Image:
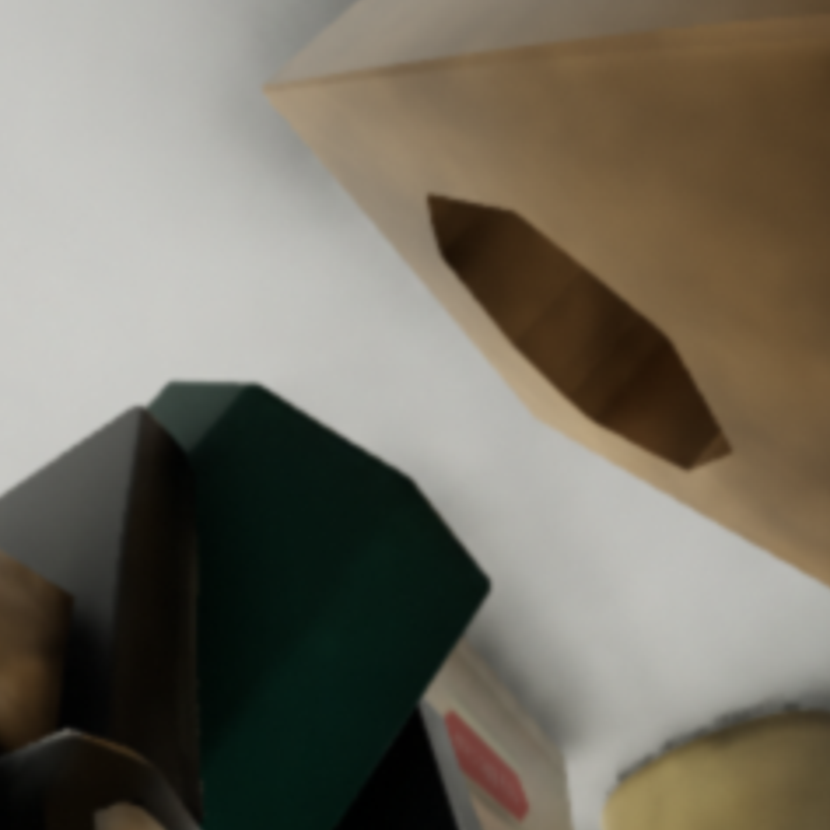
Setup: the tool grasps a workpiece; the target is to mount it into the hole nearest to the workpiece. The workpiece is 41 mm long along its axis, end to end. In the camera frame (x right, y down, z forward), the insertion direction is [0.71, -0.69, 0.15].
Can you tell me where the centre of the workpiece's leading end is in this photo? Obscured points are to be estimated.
(330, 506)
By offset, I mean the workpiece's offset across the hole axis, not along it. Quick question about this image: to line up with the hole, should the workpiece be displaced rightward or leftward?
It should be displaced rightward.
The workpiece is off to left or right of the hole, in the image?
Left
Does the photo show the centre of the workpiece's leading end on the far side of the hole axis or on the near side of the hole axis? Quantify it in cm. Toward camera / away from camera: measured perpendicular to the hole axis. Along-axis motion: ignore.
0.41 cm to the far side
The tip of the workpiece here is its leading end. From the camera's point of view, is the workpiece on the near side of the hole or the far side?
The far side.
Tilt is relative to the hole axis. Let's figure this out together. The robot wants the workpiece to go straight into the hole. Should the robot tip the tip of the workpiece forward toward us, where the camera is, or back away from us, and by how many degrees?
Forward toward us, 23 degrees.
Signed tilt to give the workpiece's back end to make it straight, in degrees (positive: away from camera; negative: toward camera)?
+23°
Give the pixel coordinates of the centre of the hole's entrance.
(573, 346)
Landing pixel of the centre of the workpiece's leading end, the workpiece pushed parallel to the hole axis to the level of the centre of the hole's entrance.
(522, 312)
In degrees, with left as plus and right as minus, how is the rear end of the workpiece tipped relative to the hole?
-9°
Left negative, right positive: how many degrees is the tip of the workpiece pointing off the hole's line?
-9°
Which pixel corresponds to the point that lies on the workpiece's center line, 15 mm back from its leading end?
(243, 619)
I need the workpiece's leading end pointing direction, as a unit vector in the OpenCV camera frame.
[0.56, -0.62, 0.55]
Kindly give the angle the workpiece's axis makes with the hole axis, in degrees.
25
